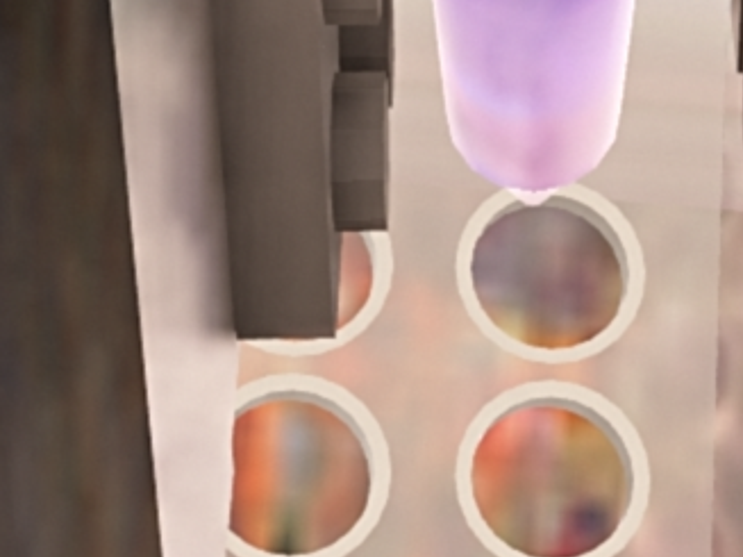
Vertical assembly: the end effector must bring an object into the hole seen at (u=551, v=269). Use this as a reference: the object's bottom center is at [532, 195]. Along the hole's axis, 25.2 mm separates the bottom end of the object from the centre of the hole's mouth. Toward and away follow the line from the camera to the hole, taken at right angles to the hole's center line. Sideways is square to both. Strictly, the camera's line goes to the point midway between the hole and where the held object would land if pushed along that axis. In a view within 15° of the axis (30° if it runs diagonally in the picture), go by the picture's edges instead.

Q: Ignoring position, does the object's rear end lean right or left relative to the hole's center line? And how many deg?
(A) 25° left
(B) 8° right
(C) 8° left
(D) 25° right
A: C
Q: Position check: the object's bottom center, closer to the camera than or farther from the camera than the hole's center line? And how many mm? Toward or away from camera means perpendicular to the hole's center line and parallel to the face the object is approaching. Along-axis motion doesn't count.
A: 4.9 mm closer
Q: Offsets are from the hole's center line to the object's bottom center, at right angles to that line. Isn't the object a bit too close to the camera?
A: Yes
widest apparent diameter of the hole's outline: 161 px
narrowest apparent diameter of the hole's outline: 152 px
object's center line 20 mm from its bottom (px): [533, 85]
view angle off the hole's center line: 19°
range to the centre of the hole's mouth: 23.4 cm
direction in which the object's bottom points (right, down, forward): [-0.04, 0.43, 0.90]
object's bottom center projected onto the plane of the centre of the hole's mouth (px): [479, 306]
